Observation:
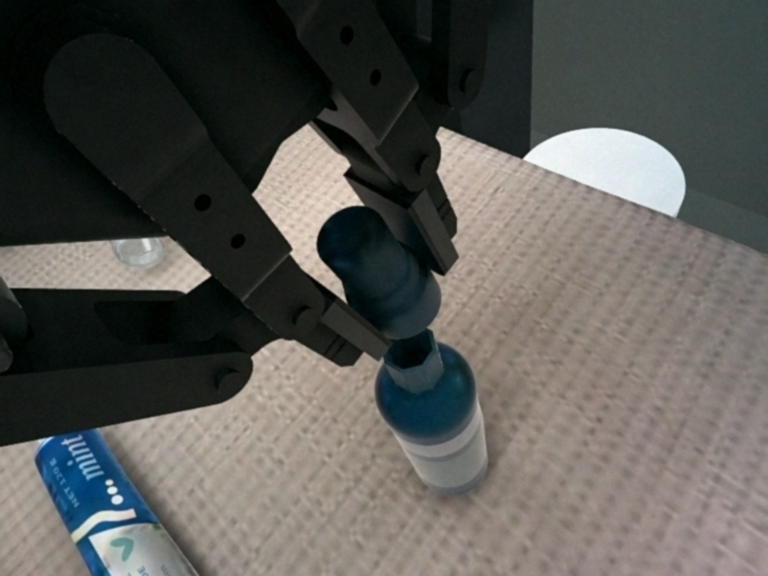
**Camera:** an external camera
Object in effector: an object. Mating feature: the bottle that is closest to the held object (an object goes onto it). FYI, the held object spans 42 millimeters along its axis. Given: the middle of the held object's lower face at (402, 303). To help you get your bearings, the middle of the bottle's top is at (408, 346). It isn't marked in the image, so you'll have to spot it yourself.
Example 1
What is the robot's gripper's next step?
Swing the object's upper end 11° to the right and 6° further from the camera, pivoting on its lower end. Move the object 3.1 mm to the left and 5.1 mm nearer to the camera. Then push it straight on.
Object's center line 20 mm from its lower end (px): (378, 275)
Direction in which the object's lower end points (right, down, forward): [0.36, 0.39, 0.84]
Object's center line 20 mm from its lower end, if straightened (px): (389, 264)
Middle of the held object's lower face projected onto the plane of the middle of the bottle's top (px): (412, 330)
